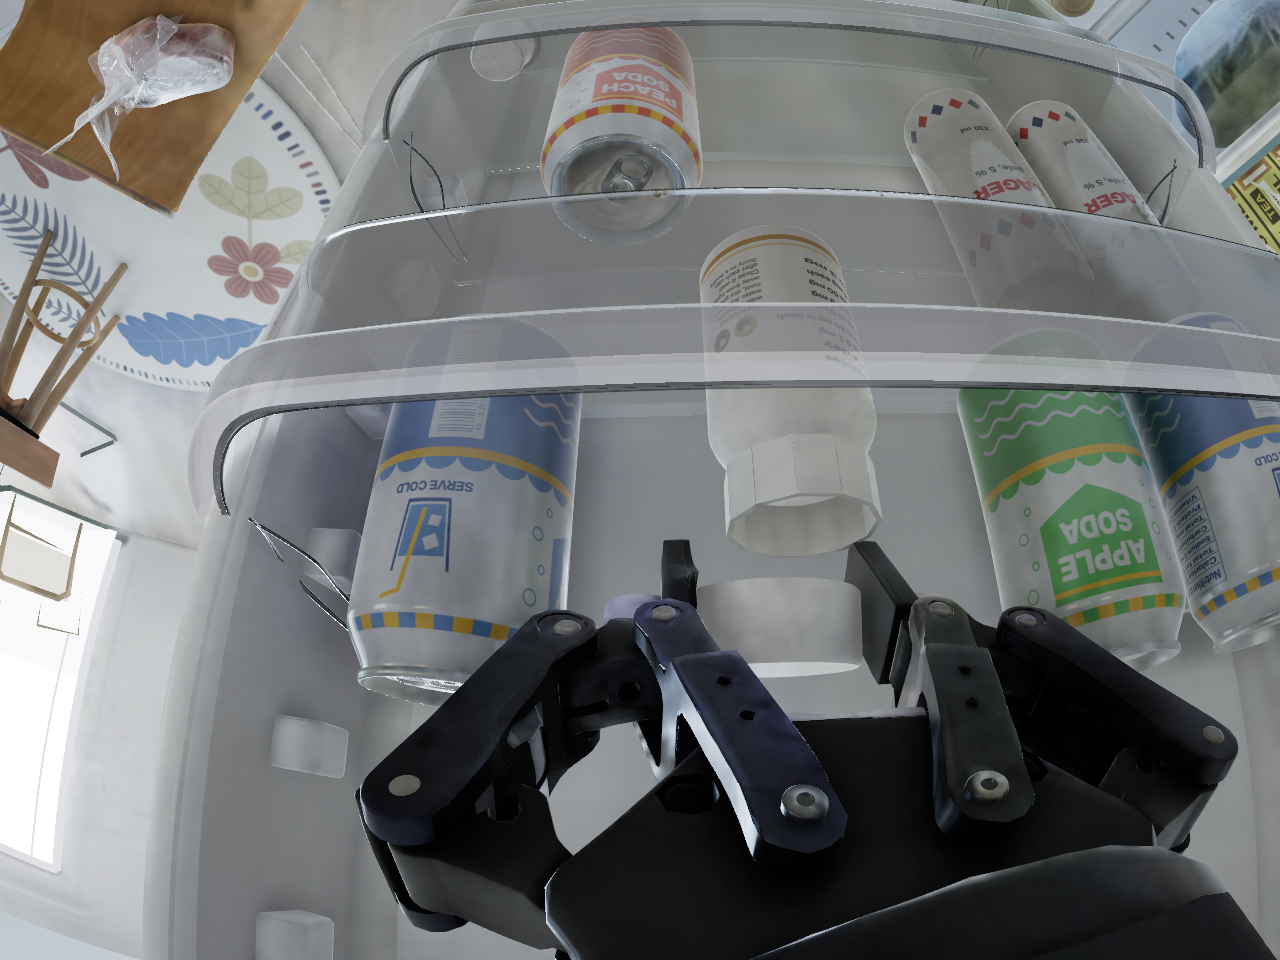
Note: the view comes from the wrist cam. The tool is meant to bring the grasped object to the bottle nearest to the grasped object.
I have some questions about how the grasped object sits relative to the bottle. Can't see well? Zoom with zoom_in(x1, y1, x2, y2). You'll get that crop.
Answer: zoom_in(570, 420, 910, 760)
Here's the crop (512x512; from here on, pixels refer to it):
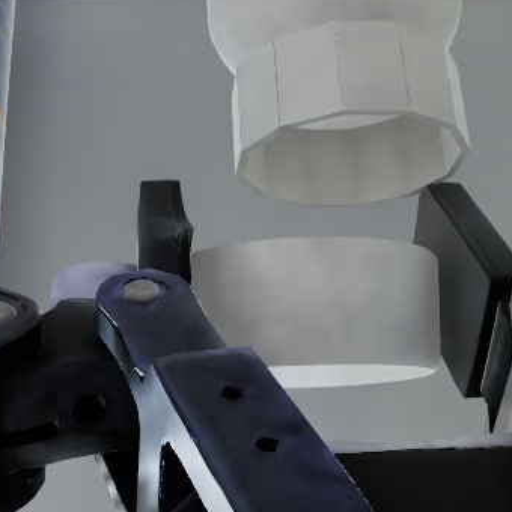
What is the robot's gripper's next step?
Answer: Swing the grasped object's tail end 6° toward the camera, pivoting on its leading end. Shift the grasped object 9 mm right and 11 mm toward the camera. Then guide it straight on.
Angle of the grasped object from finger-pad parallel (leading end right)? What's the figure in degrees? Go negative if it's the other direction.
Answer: 0
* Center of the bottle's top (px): [352, 165]
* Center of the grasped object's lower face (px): [304, 266]
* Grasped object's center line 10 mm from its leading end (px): [305, 326]
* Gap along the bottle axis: 13 mm
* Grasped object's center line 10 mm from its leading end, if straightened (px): [307, 324]
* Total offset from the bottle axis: 15 mm
